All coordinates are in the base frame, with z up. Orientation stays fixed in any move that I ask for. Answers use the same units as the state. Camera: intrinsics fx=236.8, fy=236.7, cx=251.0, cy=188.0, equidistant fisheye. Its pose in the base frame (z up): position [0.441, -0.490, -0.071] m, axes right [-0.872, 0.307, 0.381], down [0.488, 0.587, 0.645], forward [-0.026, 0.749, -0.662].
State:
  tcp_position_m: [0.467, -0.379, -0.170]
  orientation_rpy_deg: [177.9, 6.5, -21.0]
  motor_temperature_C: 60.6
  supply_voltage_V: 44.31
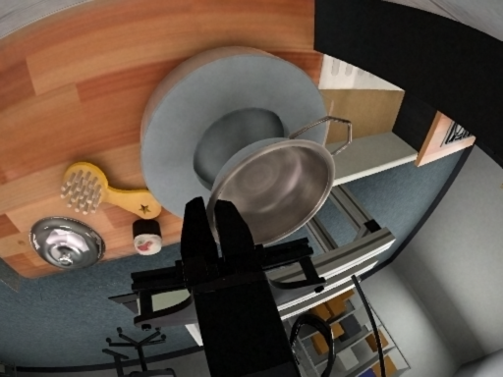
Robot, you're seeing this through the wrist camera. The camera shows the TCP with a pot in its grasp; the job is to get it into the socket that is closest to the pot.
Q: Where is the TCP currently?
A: [0.467, -0.379, -0.170]
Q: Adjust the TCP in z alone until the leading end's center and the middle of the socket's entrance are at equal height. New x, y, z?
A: [0.467, -0.379, -0.184]
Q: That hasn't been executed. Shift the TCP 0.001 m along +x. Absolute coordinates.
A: [0.468, -0.379, -0.170]
